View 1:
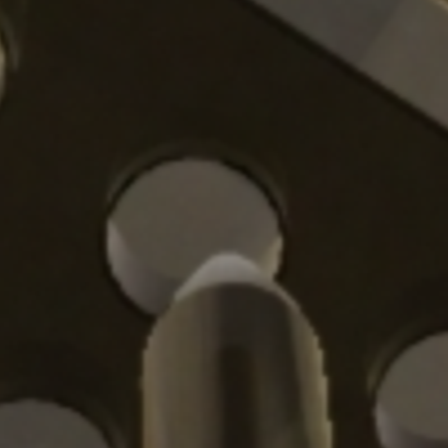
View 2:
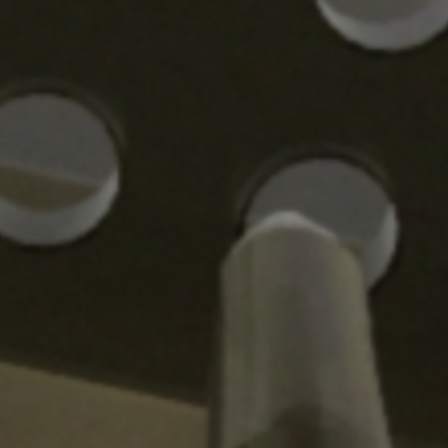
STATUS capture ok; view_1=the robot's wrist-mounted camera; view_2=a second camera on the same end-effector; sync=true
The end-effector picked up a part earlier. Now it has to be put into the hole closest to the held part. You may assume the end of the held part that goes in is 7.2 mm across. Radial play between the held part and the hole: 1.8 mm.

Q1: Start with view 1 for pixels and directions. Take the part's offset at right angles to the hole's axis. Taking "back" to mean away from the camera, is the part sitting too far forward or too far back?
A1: too far back
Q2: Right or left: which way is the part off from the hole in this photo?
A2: It's off to the right.
